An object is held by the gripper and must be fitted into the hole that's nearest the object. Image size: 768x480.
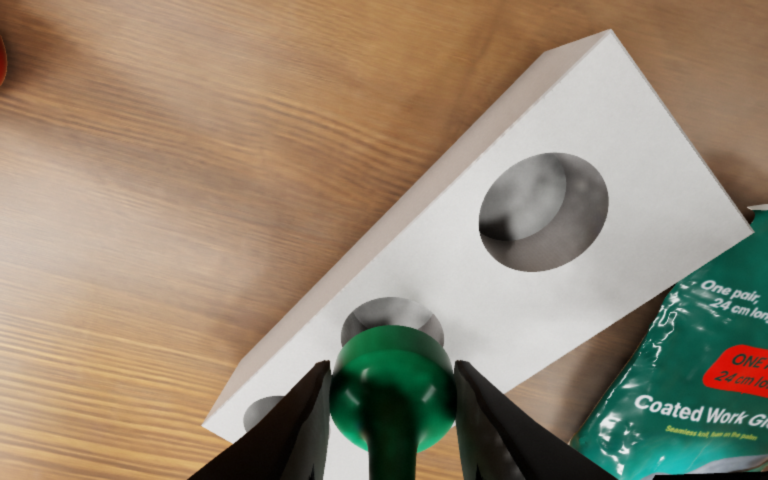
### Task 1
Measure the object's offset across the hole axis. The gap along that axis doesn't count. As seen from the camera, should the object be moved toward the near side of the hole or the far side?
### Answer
far

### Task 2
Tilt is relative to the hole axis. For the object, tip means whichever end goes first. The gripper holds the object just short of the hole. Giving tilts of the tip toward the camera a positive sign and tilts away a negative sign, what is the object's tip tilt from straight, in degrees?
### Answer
-5°

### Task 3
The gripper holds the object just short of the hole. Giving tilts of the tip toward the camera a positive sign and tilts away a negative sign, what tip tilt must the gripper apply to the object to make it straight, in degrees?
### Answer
+5°

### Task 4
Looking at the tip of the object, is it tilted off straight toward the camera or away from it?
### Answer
Away
